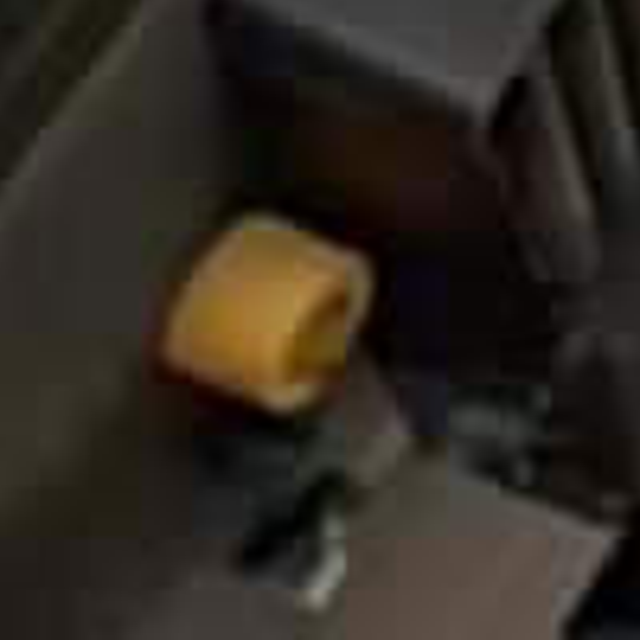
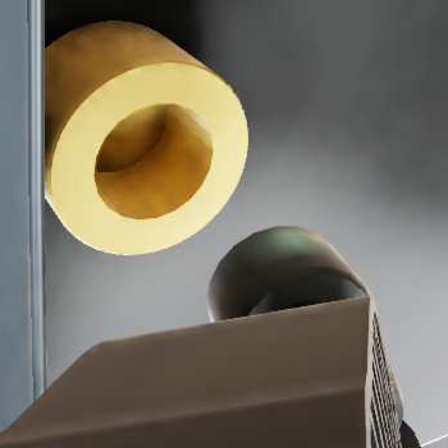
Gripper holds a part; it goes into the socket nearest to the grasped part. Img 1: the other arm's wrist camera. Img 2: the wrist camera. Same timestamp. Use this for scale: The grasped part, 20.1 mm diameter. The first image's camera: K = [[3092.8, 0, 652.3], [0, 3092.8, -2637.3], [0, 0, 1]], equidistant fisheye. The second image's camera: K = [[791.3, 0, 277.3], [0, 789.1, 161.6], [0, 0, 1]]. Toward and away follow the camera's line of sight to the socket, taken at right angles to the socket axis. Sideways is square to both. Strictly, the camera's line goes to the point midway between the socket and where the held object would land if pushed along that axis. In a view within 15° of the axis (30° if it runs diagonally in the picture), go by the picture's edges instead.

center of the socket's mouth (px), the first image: (321, 337)
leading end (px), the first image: (453, 419)
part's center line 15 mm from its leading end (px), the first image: (539, 436)
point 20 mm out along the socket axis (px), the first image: (420, 381)
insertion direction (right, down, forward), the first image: [-0.89, -0.05, 0.45]
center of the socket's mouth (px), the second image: (155, 163)
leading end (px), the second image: (274, 287)
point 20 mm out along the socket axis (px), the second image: (211, 220)
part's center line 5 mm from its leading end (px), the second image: (285, 305)
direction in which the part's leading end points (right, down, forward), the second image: [-0.31, -0.33, 0.89]
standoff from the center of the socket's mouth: 30.4 mm
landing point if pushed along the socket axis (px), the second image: (182, 192)
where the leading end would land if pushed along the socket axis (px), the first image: (298, 351)
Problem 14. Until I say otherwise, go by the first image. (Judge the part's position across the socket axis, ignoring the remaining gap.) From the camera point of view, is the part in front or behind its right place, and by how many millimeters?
In front, 7.2 mm
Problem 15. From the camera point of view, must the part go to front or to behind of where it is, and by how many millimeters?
To behind, 7.2 mm
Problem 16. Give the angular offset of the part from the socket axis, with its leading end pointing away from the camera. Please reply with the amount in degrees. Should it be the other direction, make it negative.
-9
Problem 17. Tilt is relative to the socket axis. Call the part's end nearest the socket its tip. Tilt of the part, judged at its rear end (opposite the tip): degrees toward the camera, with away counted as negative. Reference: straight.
-9°
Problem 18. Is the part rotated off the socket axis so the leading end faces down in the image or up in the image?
down
